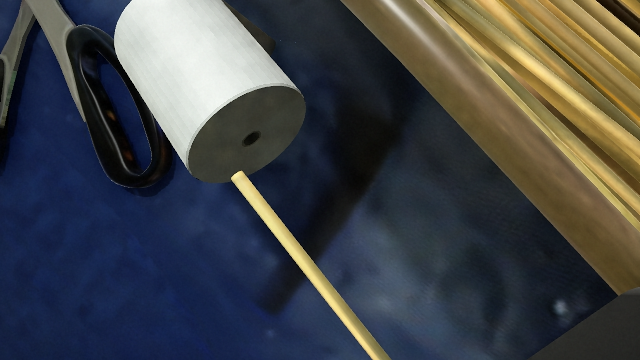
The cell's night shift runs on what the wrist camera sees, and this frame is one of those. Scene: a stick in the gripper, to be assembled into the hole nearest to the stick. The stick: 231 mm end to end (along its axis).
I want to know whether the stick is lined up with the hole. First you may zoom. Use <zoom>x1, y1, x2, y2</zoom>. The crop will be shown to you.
<zoom>140, 80, 310, 250</zoom>
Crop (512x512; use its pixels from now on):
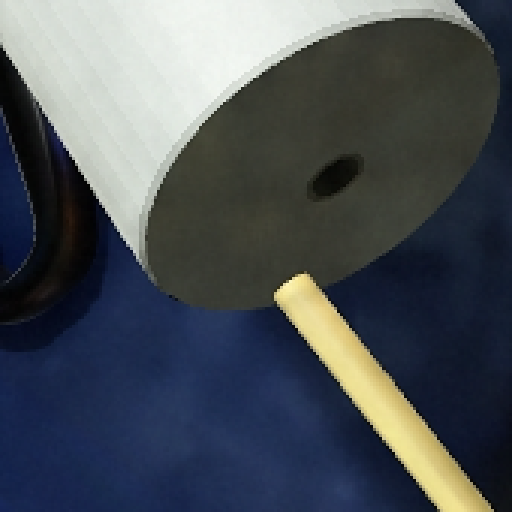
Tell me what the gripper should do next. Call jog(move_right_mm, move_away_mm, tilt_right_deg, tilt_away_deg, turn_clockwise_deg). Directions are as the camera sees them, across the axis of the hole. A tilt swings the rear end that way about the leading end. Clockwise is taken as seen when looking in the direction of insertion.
jog(9.5, 2.9, -3, -15, 0)
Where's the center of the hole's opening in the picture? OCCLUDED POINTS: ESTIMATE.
x=335, y=177
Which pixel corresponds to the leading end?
x=290, y=285
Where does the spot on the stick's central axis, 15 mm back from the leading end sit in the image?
x=391, y=411
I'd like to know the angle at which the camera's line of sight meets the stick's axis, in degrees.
77°
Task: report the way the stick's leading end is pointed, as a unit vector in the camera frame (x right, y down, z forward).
[-0.64, -0.77, 0.07]
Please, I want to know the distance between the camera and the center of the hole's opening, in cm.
11.0 cm
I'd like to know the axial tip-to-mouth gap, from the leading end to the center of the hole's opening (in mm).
9 mm
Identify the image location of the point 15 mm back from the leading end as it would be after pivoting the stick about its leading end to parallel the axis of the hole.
x=376, y=410
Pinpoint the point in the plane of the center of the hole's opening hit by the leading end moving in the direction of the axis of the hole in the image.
x=244, y=219
